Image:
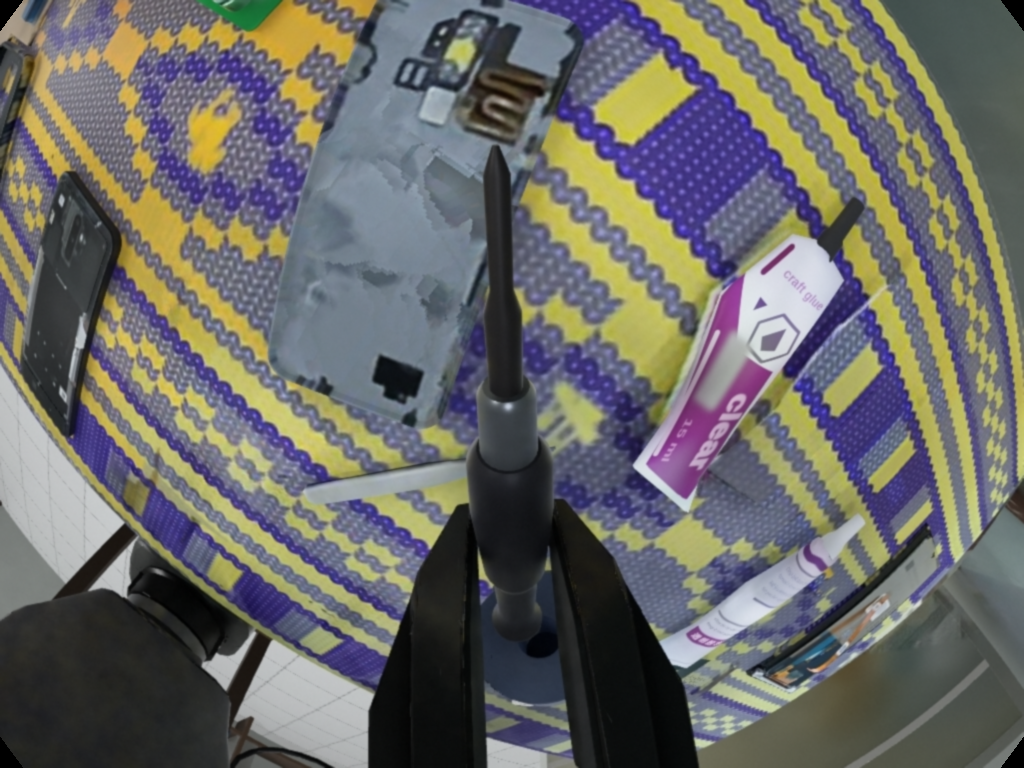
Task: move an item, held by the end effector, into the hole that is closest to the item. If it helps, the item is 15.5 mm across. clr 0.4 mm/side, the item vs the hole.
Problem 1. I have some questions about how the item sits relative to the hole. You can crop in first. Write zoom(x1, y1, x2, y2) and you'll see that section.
zoom(440, 530, 580, 670)
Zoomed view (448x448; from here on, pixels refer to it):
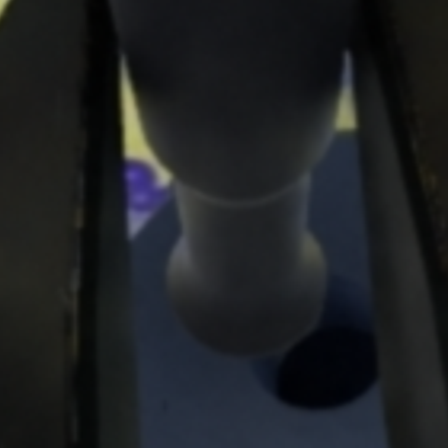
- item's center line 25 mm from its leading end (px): (243, 212)
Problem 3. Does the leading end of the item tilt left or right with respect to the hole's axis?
left
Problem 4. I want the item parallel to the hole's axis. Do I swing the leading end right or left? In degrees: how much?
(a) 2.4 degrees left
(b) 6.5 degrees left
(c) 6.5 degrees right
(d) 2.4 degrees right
c
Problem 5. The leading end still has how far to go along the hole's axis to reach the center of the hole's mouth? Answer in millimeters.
Unclear from nearly end-on: probably 10 to 27 mm. A look from the side would settle it.
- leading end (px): (247, 286)
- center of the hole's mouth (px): (318, 341)
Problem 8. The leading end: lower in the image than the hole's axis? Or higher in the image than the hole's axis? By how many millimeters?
2.1 mm higher
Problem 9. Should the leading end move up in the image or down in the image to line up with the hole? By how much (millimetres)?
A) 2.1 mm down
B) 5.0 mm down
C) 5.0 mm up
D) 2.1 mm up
A
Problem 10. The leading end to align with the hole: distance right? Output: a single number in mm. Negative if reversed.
+5.3
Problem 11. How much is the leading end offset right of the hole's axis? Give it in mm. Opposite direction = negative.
-5.3
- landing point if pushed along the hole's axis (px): (270, 326)
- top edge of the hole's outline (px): (316, 273)
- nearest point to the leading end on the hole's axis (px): (301, 303)
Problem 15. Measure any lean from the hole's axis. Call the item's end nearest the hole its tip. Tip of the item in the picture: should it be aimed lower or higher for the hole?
higher
